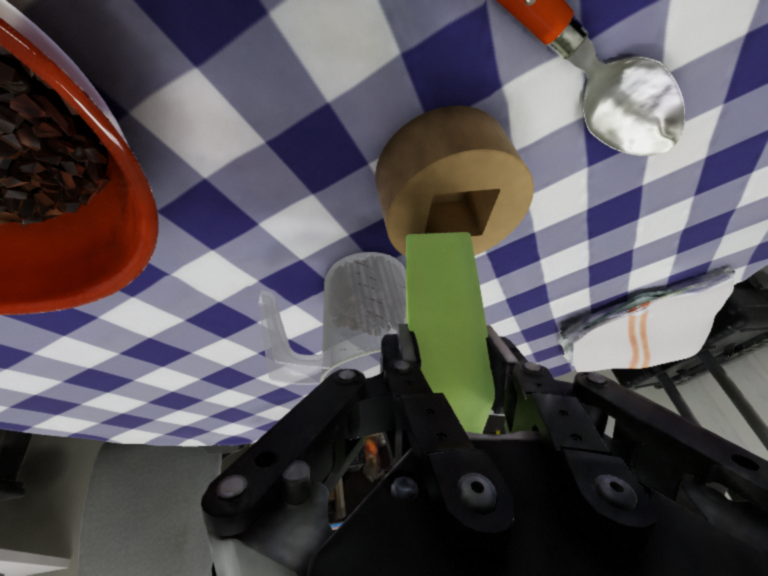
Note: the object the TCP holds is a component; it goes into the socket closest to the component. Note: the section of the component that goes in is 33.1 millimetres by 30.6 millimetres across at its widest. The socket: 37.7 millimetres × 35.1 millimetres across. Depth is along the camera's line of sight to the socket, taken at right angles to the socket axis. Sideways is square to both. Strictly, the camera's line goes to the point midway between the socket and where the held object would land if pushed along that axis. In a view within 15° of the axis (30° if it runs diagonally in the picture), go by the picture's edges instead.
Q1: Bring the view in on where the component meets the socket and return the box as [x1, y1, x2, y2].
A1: [270, 150, 630, 510]
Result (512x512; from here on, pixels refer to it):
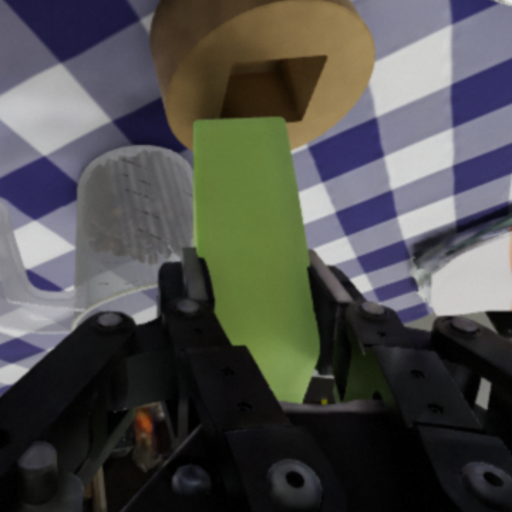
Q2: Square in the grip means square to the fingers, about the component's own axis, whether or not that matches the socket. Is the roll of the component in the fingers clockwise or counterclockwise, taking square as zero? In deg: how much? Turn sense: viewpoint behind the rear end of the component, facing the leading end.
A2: 5.1° counterclockwise
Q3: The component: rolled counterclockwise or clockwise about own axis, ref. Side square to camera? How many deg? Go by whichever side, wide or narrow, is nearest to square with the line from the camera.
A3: 7.4° clockwise
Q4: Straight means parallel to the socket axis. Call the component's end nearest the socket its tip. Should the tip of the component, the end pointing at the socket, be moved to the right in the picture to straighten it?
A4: No
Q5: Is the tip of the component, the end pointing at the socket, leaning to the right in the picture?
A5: Yes
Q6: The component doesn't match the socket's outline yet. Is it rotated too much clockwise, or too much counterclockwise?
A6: It's rotated too much counterclockwise.
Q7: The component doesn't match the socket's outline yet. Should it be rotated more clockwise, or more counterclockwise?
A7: It should be rotated more clockwise.
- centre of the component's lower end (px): (236, 142)
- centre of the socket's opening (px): (270, 94)
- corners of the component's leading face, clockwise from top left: (194, 116), (283, 114), (272, 164), (194, 166)
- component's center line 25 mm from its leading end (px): (241, 198)
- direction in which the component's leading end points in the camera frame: [0.00, -0.83, 0.56]
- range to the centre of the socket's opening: 21.6 cm
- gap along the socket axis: 0.019 m
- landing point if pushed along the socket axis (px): (223, 106)
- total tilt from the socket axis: 10.3°
